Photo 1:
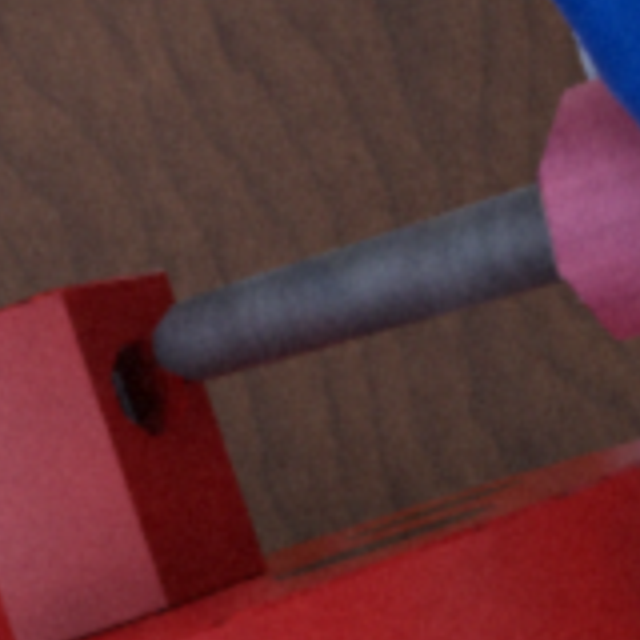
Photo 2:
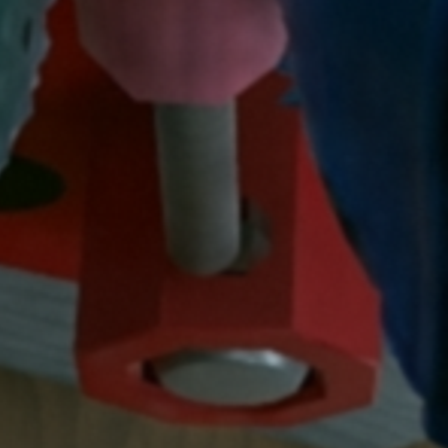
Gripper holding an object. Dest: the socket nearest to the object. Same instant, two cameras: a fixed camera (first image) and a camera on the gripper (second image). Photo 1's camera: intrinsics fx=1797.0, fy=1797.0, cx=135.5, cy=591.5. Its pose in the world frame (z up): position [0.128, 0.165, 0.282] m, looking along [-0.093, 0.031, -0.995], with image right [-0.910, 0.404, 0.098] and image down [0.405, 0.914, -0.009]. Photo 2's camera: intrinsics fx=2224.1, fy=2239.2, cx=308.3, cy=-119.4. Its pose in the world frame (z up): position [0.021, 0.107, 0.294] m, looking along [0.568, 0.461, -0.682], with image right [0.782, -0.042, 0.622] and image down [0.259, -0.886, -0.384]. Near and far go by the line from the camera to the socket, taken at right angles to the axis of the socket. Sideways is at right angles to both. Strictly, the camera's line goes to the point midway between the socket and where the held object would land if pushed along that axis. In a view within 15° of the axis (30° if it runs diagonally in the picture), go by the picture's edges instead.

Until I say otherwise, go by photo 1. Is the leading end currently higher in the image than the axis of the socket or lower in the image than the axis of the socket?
higher

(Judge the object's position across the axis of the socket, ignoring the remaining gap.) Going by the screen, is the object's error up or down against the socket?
The error is up on the screen.

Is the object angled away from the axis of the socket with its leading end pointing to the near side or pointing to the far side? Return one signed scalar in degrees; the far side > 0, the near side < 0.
-0.4

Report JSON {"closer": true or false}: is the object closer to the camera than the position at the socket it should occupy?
{"closer": false}

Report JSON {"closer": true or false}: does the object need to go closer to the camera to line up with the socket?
{"closer": true}

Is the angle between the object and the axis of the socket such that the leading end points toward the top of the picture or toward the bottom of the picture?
up

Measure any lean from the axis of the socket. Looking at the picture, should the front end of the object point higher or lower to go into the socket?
lower
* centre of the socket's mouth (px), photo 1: (150, 387)
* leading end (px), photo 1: (169, 347)
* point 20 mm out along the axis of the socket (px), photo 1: (401, 276)
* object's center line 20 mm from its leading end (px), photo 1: (436, 267)
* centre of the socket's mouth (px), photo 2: (229, 235)
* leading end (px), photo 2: (203, 255)
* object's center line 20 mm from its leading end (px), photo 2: (194, 108)
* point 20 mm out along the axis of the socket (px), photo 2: (228, 115)
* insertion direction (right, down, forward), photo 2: [-0.02, 0.51, 0.86]
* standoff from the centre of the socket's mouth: 0.9 mm
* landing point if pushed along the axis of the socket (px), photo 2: (204, 260)
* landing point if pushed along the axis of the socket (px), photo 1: (159, 352)
